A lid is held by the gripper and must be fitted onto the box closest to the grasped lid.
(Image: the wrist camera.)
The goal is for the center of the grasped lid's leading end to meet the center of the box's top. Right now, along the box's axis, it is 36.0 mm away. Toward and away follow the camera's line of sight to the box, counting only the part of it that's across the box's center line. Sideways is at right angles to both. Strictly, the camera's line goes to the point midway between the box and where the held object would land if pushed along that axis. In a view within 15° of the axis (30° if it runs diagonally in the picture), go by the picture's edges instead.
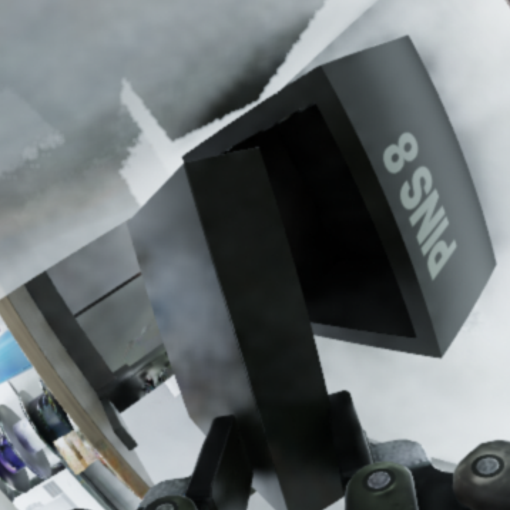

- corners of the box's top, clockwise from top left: [182, 158], [319, 65], [443, 359], [277, 328]

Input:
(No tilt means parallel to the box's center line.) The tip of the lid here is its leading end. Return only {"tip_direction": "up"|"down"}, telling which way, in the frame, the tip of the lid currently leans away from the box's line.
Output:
{"tip_direction": "down"}

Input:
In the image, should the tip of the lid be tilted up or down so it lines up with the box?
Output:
up
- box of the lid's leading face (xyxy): [163, 146, 349, 494]
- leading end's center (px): [235, 324]

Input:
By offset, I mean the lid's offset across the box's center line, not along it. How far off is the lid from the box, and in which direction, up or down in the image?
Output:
10 mm down
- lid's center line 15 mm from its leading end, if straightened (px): [202, 349]

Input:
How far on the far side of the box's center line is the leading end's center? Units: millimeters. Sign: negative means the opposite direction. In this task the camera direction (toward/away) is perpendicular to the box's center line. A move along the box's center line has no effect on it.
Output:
9

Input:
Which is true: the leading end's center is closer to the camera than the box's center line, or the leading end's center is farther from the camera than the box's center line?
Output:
farther

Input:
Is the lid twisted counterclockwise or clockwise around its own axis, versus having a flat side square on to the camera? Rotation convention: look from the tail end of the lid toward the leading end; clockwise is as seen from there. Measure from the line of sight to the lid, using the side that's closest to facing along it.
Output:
clockwise
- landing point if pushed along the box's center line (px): [301, 269]
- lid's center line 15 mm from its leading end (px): [197, 339]
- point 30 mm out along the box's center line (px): [236, 286]

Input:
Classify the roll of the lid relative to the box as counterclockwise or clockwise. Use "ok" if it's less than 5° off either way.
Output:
ok

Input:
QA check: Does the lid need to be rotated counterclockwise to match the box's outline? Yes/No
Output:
No
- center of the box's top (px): [294, 241]
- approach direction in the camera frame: [0.76, -0.50, 0.40]
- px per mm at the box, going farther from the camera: 1.5
